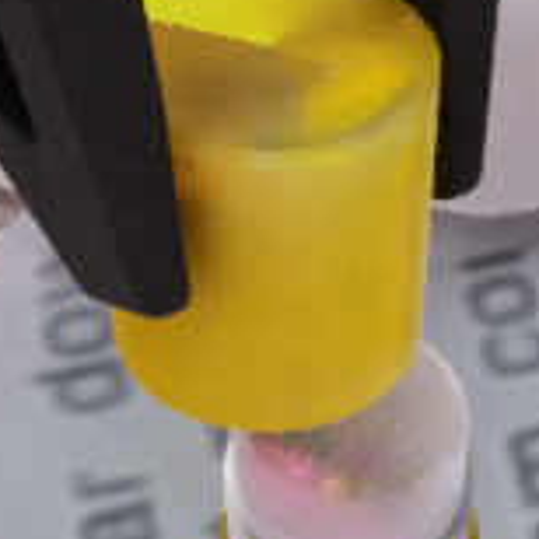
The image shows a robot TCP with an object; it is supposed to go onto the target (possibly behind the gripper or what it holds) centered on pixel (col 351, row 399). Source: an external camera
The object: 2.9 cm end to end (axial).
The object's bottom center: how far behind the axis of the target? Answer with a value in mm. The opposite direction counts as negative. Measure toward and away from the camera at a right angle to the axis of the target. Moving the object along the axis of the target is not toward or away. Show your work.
Bottom at [268, 316], target at [351, 399]
Gap along the axis ≈ 7.2 mm
Pushed straight on, it lands at [270, 357]
Its miss has a component of 43.7 px away from the viewer
Scale that way ≈ 10.42 px/mm
Offset = 43.7 / 10.42 = 4.2 mm
Answer: 4.2
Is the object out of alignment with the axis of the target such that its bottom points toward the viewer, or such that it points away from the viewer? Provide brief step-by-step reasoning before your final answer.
If it were straight, the object would be seen about 29° from end-on
It's seen about 45° from end-on
Its top leans 45 - 29 = 16° away from the viewer, so its bottom points toward the viewer
Answer: Toward
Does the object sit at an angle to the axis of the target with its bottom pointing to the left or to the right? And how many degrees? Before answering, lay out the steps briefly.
Bottom at [268, 316]
20 mm back along its center line: [269, 136]
If it were straight, that would be at [262, 191]
The difference has a component of 7.4 px to the right
At about 13.01 px/mm, that's 7.4 / 13.01 = 0.6 mm
Its top leans asin(0.6 / 20) = 2° that way, so its bottom points to the left
Answer: Left, 2°
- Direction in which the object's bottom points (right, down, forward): [-0.06, 0.74, 0.68]
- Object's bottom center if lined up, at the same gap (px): [351, 359]
